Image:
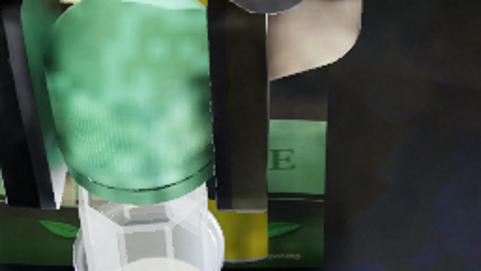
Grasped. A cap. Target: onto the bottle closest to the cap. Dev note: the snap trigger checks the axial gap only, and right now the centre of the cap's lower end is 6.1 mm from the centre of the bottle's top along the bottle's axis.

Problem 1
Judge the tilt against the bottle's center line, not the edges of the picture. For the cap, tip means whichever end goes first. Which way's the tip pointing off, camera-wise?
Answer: Away from the camera.

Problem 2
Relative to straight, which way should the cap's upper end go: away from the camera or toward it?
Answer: Its upper end should go away from the camera.

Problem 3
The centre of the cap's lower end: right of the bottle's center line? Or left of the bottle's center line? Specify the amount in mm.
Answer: 1.2 mm right

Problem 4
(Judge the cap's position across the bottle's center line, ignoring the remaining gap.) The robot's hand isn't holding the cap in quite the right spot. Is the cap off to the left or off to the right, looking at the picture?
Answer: It's off to the right.

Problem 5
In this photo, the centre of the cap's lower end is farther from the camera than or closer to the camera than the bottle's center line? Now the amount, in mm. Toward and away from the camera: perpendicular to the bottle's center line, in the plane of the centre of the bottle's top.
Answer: 2.8 mm farther

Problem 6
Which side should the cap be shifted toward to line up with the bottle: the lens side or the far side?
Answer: the lens side
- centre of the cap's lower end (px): (145, 141)
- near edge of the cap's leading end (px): (152, 205)
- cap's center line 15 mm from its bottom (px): (136, 70)
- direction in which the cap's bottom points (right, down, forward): [0.04, 0.72, 0.69]
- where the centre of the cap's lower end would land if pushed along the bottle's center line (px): (148, 170)
